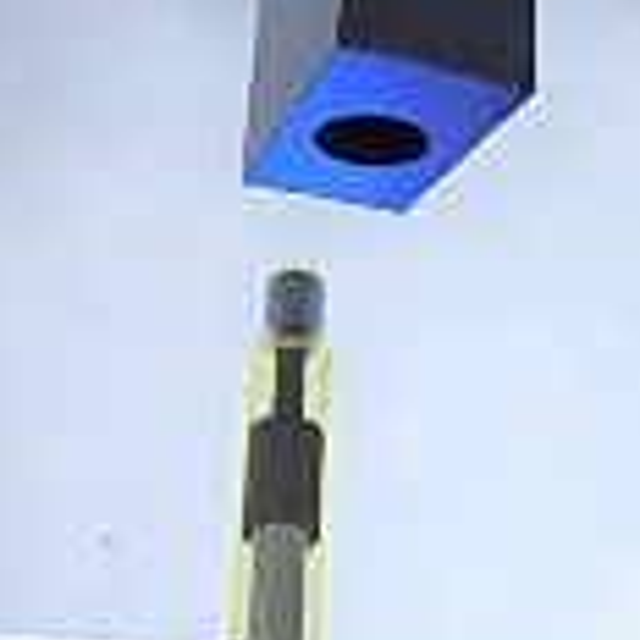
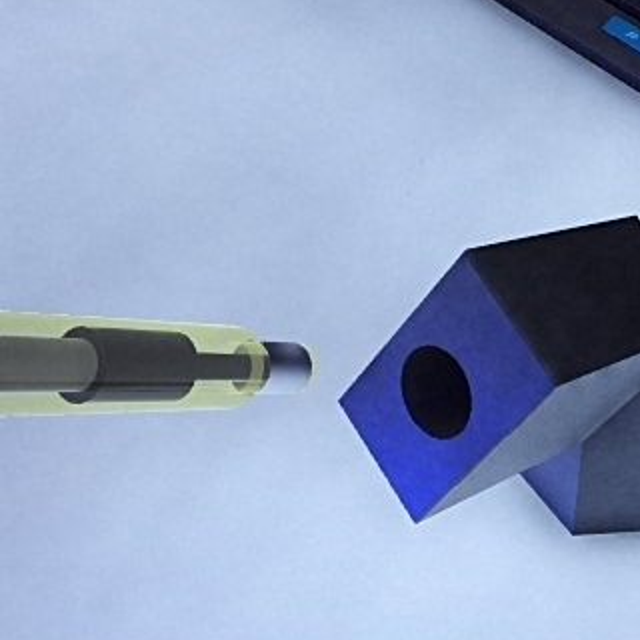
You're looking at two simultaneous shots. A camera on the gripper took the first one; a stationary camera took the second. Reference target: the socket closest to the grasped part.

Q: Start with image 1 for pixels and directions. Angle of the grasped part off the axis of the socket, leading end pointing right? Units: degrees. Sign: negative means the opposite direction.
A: -0.6
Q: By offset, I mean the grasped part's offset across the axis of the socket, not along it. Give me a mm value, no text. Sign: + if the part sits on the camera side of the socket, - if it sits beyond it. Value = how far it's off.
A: 5
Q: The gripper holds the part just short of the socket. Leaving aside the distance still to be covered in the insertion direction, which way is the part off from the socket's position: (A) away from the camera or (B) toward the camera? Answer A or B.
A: B
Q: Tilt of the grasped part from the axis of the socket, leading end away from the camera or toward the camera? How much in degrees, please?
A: away, 18.1°
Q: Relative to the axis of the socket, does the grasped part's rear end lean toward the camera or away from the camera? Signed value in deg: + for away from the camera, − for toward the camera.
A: -18.1
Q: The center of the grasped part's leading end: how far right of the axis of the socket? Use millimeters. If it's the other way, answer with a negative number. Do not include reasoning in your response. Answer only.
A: -7
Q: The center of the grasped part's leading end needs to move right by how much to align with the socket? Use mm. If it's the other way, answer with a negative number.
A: 7
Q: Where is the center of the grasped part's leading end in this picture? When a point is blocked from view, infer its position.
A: [296, 277]
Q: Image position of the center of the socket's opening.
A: [371, 141]
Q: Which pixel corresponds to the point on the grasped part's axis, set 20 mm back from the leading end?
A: [286, 436]
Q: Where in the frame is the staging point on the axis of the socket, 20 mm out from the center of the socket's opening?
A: [362, 302]
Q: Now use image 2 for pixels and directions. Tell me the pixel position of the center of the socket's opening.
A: [435, 392]
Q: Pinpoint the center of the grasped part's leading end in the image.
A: [299, 368]
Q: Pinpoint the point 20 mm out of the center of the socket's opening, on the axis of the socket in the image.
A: [320, 433]
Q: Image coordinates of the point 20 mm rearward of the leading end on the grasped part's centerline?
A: [170, 366]
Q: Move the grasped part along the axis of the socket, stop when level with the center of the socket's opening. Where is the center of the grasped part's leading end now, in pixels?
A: [411, 336]
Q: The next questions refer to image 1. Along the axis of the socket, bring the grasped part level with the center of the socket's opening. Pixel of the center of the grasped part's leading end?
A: [308, 120]
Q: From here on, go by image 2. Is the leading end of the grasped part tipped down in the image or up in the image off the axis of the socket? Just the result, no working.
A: down
